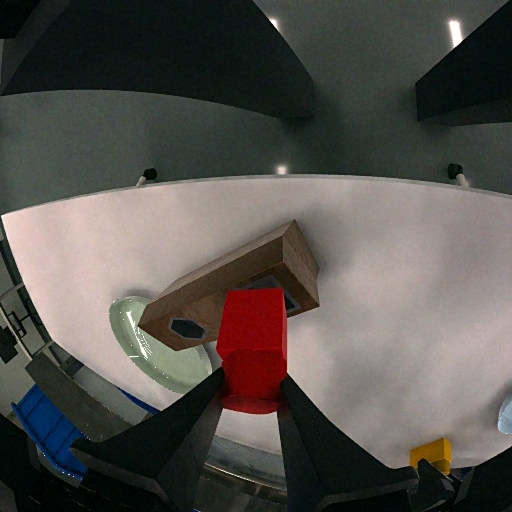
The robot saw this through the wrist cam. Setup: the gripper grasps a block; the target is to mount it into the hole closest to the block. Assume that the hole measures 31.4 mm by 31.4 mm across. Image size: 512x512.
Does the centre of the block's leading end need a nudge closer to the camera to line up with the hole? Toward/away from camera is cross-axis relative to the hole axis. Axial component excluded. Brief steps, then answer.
Leading end at [258, 306], hole at [263, 302]
Gap along the axis ≈ 13.8 mm
Pushed straight in, it lands at [260, 289]
Its miss has a component of 12.9 px closer to the camera
Scale that way ≈ 1.01 px/mm
Offset = 12.9 / 1.01 = 12.8 mm
Answer: no

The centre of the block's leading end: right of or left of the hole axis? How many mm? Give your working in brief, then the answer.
Leading end at [258, 306], hole at [263, 302]
Gap along the axis ≈ 13.8 mm
Pushed straight in, it lands at [260, 289]
Its miss has a component of 3.9 px left
Scale that way ≈ 1.57 px/mm
Offset = 3.9 / 1.57 = 2.5 mm
Answer: 2.5 mm left

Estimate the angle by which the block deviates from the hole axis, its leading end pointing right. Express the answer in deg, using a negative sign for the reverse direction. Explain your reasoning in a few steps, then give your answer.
Leading end at [258, 306]
50 mm back along its center line: [251, 388]
If it were straight, that would be at [251, 389]
The difference has a component of 0.2 px right
At about 2.15 px/mm, that's 0.2 / 2.15 = 0.1 mm
Its back end leans asin(0.1 / 50) = 0° that way
Answer: 0

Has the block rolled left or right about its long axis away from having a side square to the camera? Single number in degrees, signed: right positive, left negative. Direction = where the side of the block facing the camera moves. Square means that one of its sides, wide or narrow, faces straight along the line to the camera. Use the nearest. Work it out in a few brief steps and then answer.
Across its leading end, its midline runs from [233, 307] to [285, 305]
Square to the camera, that would run from [232, 304] to [285, 308]
So it's rolled about 13° left
Answer: -13

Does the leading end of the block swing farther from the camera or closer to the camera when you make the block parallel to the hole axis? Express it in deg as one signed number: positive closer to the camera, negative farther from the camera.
0

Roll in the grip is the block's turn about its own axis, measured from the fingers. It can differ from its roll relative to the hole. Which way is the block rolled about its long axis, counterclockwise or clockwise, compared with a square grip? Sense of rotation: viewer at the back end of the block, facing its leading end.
counterclockwise

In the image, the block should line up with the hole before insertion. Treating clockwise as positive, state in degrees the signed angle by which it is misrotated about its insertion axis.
+25°

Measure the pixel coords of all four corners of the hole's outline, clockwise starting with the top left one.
[229, 296], [269, 279], [295, 307], [257, 320]

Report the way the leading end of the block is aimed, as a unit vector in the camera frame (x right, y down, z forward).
[0.07, -0.65, 0.76]
